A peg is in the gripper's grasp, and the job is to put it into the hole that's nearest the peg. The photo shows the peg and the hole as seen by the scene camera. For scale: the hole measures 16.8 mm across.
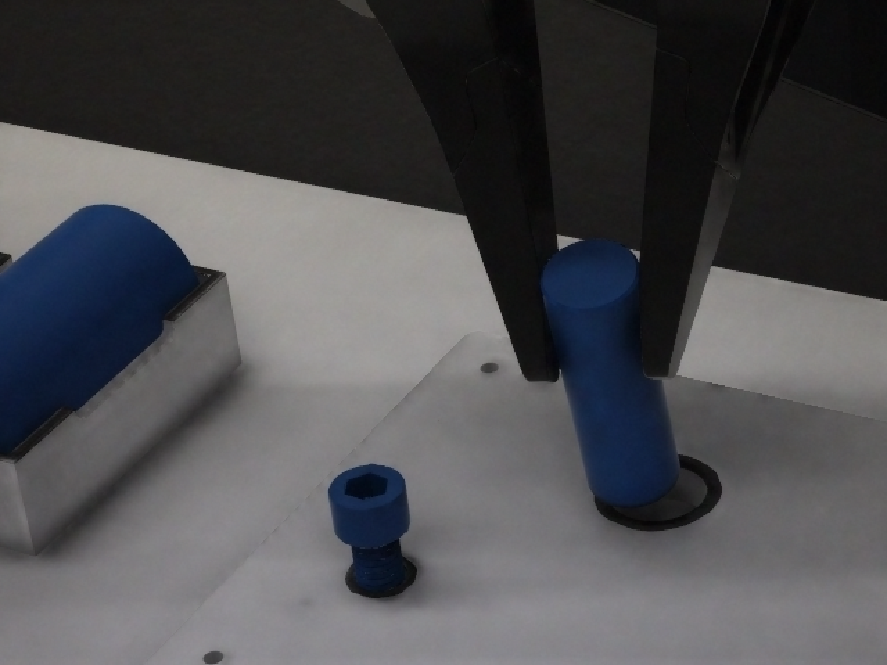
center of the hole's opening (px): [657, 491]
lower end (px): [633, 473]
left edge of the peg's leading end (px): [587, 480]
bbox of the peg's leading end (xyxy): [587, 437, 680, 510]
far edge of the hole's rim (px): [654, 462]
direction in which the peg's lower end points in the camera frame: [0.19, 0.67, 0.72]
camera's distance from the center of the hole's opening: 50.9 cm
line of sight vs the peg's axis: 40°
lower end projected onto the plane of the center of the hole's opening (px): [636, 496]
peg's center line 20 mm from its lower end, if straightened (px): [624, 374]

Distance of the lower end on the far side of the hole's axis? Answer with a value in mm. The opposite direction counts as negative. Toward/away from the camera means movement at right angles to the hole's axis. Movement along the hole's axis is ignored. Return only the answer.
-1

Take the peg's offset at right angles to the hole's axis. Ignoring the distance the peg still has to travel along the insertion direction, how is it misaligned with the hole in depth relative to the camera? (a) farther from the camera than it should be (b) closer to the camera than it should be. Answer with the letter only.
b

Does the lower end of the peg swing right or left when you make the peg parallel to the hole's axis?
left

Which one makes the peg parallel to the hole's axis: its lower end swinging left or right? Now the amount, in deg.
5° left

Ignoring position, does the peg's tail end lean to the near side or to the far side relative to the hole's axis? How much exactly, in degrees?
14° to the near side

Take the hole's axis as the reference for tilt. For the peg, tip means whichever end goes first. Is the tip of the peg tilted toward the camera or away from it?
away
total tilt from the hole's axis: 15°
